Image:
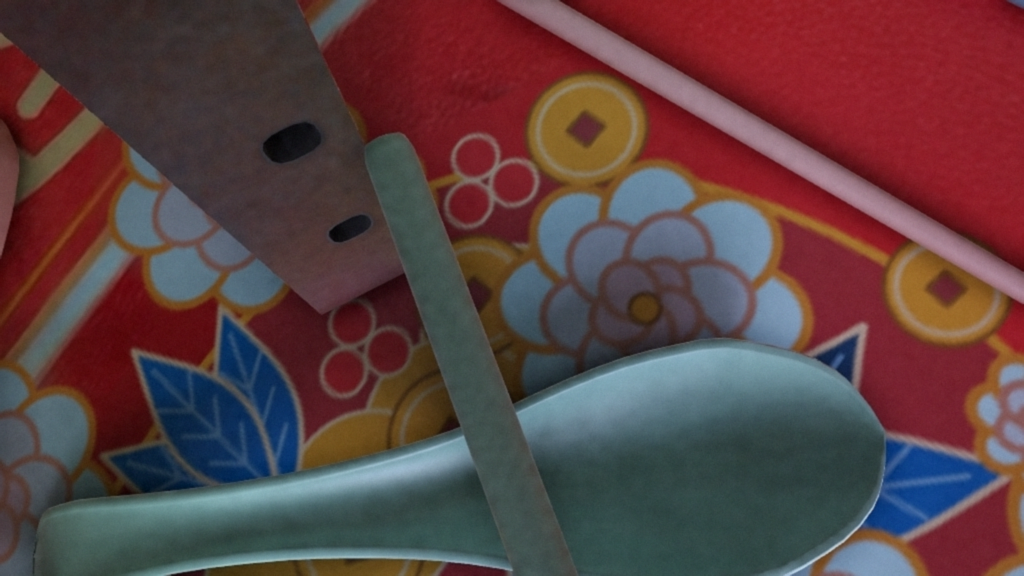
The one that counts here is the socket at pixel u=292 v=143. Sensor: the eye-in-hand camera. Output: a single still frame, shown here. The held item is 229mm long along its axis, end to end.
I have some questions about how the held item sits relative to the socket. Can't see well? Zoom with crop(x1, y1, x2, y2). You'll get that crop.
crop(180, 0, 520, 340)
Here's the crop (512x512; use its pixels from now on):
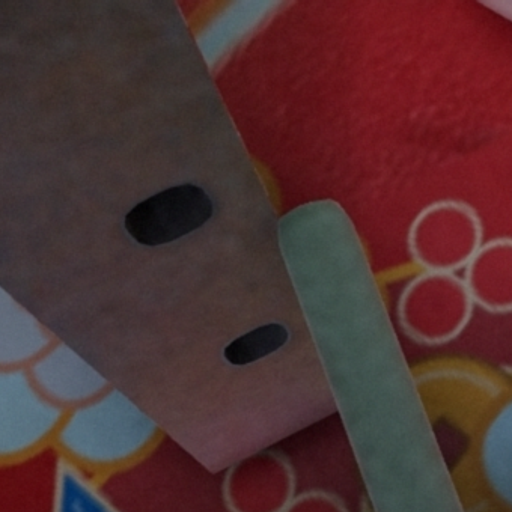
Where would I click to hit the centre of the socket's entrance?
(169, 215)
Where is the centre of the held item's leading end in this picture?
(307, 211)
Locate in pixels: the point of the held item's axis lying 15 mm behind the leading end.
(370, 380)
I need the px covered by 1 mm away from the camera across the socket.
7.5
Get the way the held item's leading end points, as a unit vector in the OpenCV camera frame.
[-0.36, -0.90, 0.24]
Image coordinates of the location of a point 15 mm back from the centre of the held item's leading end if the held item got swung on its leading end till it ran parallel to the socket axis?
(392, 367)
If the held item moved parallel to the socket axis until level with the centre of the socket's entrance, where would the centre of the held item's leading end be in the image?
(287, 173)
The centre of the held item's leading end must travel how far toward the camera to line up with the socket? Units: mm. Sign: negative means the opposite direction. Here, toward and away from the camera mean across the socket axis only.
2
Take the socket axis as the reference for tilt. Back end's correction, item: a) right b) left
a
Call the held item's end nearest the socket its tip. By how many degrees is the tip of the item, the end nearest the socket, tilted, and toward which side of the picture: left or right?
7° to the right
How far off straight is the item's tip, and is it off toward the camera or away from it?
2°, toward the camera
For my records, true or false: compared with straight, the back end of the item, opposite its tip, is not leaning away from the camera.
False
